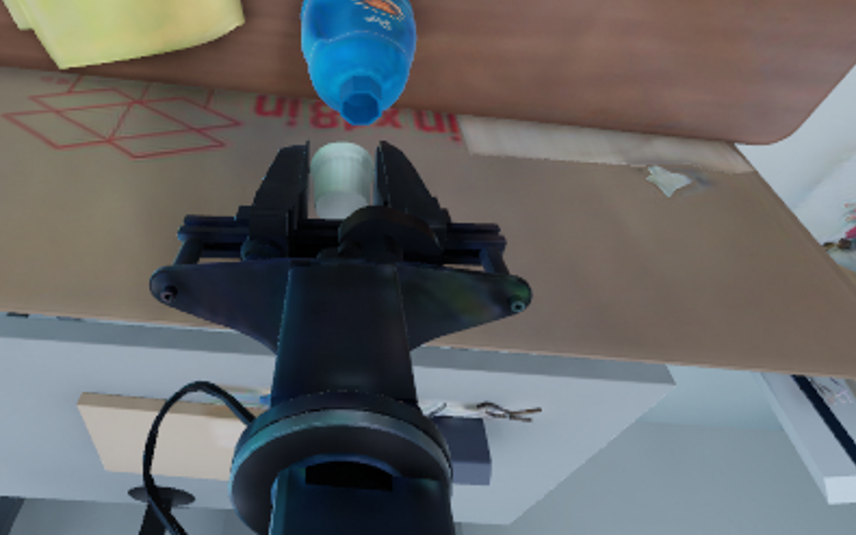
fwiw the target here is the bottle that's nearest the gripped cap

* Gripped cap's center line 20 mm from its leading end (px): (341, 201)
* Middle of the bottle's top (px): (361, 108)
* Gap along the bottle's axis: 28.1 mm
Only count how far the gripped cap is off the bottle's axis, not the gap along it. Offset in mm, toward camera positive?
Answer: -8.3 mm
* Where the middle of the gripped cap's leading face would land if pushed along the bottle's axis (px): (343, 122)
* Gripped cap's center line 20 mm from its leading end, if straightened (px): (341, 201)
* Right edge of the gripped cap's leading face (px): (373, 164)
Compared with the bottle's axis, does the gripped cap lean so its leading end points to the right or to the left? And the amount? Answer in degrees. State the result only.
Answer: Left, 1 degree
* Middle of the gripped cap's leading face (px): (342, 164)
